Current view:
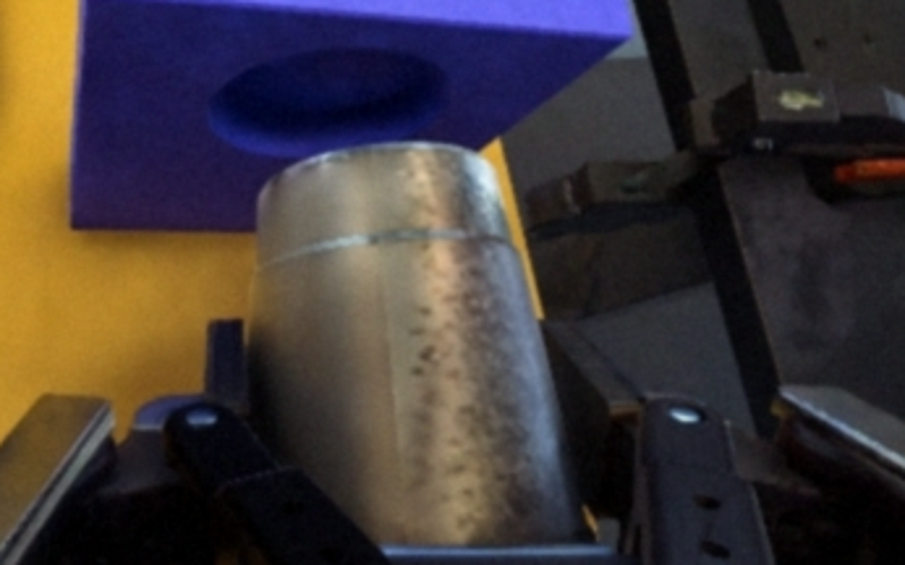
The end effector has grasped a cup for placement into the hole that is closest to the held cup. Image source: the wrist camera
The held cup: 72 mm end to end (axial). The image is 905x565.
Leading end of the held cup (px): [373, 184]
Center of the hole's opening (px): [328, 111]
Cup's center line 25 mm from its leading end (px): [385, 303]
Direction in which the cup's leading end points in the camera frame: [-0.06, -0.97, 0.23]
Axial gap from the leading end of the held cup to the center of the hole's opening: 16.5 mm
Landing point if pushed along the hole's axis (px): [366, 110]
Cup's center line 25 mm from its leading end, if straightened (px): [384, 303]

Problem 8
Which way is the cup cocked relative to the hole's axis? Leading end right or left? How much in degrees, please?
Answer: 0.3° left

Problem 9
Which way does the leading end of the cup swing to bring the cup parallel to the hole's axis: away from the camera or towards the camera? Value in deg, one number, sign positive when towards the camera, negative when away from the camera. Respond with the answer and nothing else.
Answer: -0.7

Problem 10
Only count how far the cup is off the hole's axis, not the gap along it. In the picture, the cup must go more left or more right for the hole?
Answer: More left

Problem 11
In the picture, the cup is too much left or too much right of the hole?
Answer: Too much right
